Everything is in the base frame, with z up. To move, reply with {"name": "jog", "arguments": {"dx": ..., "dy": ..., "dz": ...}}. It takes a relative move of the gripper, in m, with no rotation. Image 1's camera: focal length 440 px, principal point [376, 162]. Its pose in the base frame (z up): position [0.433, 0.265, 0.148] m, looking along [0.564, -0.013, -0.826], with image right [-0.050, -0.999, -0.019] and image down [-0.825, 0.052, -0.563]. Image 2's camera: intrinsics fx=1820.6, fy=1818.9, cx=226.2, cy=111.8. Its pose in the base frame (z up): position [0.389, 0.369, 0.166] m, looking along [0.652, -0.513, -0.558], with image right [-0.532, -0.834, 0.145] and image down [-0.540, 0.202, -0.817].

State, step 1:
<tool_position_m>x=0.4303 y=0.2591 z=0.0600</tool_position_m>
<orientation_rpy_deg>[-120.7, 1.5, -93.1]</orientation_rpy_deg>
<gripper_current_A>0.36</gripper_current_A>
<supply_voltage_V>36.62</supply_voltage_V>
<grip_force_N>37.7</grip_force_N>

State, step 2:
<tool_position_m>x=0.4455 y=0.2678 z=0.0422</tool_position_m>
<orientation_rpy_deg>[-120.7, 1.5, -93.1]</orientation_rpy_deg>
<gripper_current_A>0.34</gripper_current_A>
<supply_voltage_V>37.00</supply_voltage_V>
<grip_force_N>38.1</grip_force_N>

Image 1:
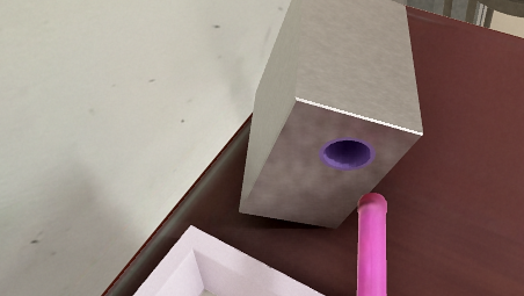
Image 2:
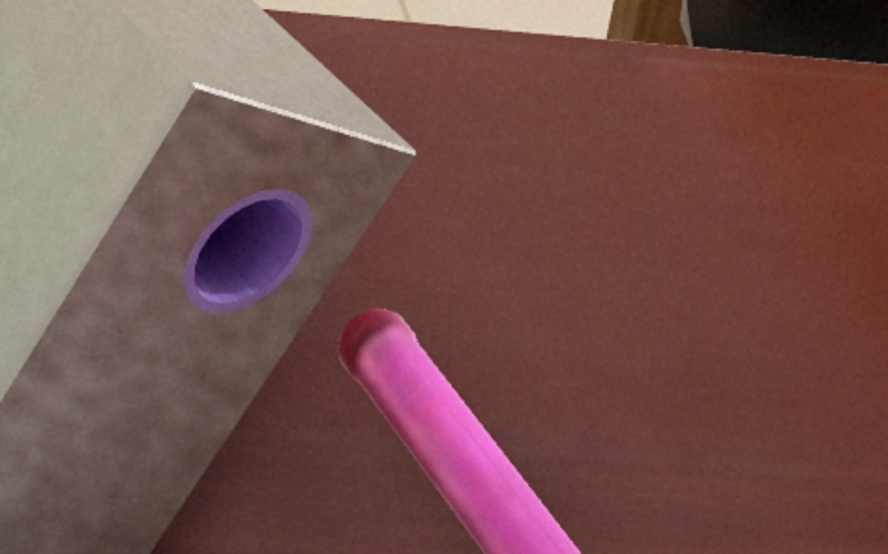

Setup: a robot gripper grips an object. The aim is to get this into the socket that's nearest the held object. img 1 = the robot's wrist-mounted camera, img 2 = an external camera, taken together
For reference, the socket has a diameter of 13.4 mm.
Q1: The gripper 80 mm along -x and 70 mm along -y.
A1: {"name": "jog", "arguments": {"dx": -0.0800, "dy": -0.0700, "dz": 0.0000}}
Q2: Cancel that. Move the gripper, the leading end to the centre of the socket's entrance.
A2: {"name": "jog", "arguments": {"dx": 0.0128, "dy": 0.0065, "dz": 0.0026}}
